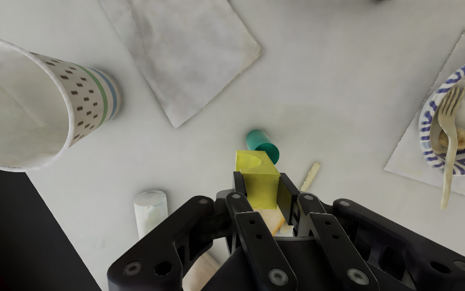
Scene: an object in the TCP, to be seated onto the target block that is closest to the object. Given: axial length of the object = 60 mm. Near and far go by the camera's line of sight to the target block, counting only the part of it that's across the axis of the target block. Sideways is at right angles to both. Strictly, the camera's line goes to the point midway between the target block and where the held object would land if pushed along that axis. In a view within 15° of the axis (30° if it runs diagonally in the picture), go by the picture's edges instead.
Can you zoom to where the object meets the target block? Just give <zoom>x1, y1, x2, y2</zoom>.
<zoom>170, 110, 290, 230</zoom>
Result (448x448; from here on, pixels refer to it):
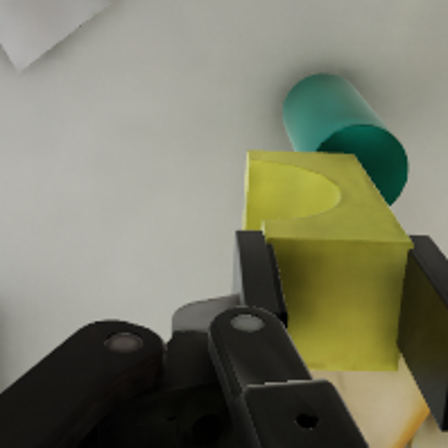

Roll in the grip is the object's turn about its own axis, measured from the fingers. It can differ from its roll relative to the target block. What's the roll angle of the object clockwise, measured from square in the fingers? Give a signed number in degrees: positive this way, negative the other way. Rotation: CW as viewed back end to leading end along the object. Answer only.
0

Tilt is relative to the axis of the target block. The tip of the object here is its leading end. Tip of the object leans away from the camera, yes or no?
Yes

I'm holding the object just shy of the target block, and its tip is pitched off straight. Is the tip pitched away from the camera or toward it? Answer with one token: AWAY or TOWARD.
AWAY
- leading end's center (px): (296, 202)
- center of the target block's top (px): (359, 173)
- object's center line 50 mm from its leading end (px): (325, 284)
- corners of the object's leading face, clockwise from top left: (247, 149), (354, 153), (344, 252), (240, 249)
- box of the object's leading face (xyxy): [240, 149, 354, 252]
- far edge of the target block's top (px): (379, 214)
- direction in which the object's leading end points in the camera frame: [-0.05, -0.27, 0.96]
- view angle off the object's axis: 22 degrees
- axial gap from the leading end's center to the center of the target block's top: 3.6 mm
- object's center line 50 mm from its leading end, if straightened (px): (332, 293)
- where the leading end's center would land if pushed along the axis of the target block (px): (294, 197)
